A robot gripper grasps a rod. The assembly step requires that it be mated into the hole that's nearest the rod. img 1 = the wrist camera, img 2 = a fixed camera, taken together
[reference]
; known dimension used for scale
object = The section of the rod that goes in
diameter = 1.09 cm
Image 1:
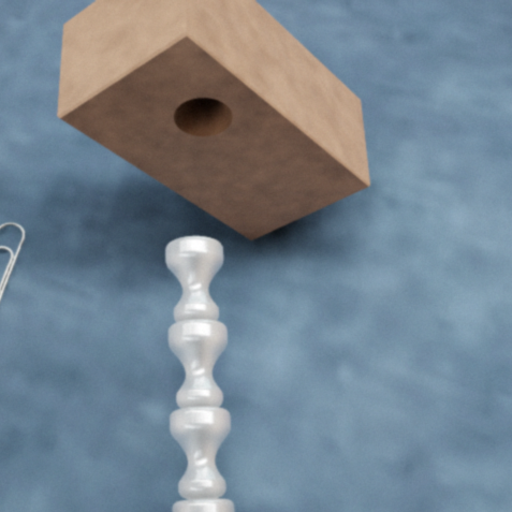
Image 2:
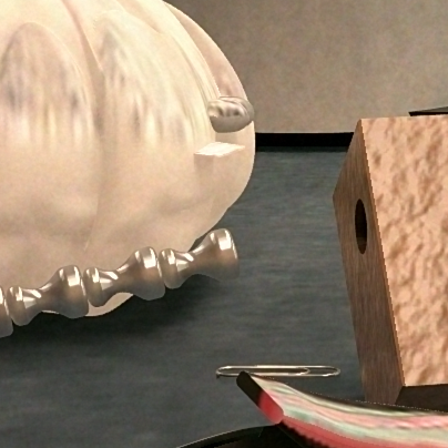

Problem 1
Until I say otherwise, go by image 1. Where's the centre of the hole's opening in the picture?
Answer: (203, 117)

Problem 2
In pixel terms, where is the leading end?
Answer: (194, 244)

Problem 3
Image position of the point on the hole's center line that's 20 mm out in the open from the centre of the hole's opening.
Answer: (204, 201)

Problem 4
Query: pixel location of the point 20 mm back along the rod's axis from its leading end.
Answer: (197, 346)

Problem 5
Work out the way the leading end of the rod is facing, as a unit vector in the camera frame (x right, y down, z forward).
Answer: [-0.04, -0.97, 0.25]

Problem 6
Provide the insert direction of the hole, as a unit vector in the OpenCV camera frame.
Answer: [-0.04, -0.90, 0.43]

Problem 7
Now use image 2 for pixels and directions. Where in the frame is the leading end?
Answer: (233, 252)

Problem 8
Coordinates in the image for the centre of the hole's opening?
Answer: (361, 226)

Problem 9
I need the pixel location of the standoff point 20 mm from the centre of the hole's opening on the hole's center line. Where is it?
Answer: (266, 231)

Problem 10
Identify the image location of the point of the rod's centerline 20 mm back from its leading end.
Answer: (140, 275)

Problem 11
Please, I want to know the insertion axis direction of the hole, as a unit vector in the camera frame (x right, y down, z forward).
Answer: [0.97, -0.06, 0.22]

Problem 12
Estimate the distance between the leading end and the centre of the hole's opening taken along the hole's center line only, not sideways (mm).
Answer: 26.6

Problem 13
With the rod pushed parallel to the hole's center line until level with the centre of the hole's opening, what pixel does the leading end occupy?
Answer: (358, 245)

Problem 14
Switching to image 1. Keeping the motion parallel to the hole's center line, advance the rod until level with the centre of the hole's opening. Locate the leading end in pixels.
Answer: (192, 132)

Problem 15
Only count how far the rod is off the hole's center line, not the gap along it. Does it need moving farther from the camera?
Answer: No.

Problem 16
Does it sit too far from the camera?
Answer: Yes.

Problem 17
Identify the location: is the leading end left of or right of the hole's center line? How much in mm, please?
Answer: 2.1 mm left

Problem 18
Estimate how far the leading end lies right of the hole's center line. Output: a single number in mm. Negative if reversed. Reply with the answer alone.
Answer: -2.1

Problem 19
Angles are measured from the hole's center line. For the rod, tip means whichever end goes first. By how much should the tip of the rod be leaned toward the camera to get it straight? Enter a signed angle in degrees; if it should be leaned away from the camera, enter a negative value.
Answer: -11°

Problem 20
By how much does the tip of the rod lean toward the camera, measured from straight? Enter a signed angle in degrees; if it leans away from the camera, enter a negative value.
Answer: 11°

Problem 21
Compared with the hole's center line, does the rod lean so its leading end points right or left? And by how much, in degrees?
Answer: 1 degree left

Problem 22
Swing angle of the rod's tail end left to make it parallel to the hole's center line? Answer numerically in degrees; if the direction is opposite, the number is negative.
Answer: 1
